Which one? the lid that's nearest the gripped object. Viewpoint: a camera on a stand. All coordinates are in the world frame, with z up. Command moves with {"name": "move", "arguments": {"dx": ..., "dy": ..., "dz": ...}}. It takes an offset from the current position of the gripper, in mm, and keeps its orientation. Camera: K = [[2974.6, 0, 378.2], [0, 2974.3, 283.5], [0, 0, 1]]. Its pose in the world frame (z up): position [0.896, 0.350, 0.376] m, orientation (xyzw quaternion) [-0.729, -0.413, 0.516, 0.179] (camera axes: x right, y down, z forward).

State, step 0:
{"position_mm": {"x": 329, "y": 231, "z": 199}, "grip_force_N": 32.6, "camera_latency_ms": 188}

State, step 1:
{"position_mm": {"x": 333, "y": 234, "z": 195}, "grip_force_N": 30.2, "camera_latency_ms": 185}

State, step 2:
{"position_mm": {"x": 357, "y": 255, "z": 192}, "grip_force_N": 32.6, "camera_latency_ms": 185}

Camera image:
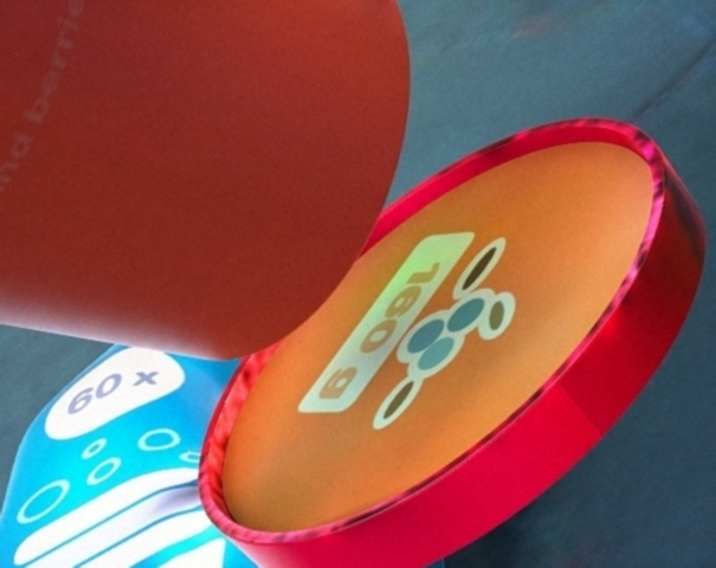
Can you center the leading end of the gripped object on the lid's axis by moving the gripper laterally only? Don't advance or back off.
{"name": "move", "arguments": {"dx": -1, "dy": 1, "dz": 0}}

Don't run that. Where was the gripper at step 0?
{"x": 329, "y": 231, "z": 199}

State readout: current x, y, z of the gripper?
{"x": 357, "y": 255, "z": 192}

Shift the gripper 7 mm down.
{"name": "move", "arguments": {"dx": 0, "dy": 0, "dz": -7}}
